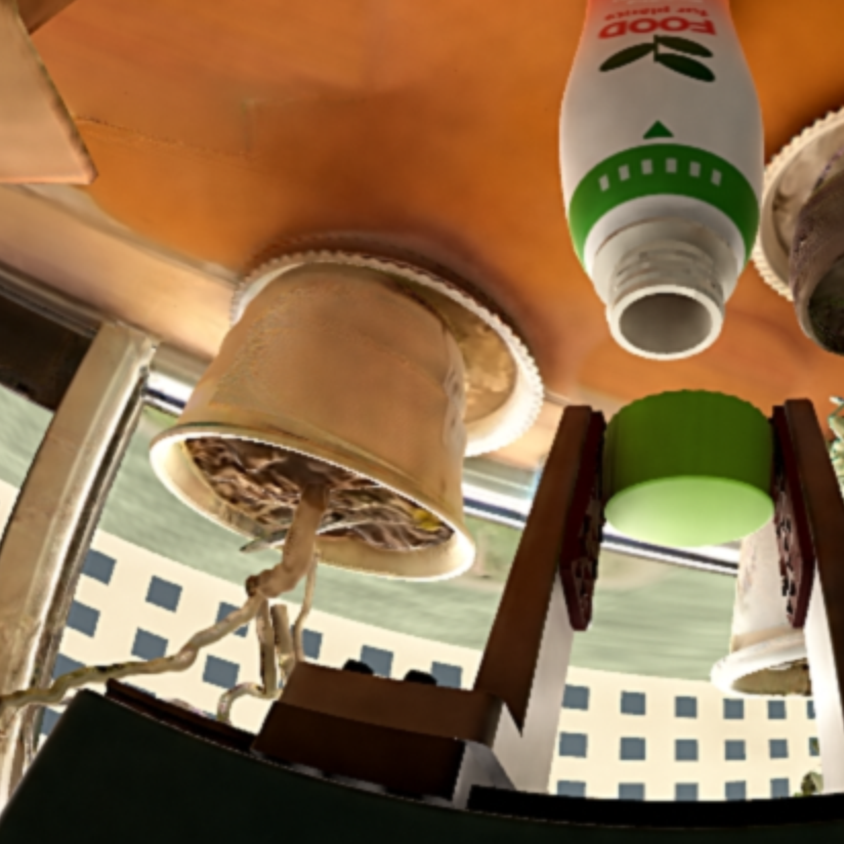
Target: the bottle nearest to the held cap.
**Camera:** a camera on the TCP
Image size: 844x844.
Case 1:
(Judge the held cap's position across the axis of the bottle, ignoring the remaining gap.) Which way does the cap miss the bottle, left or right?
right
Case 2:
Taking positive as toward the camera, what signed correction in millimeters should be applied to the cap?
-1.7 mm
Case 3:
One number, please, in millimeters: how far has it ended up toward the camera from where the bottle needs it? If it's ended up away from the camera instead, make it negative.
+1.7 mm
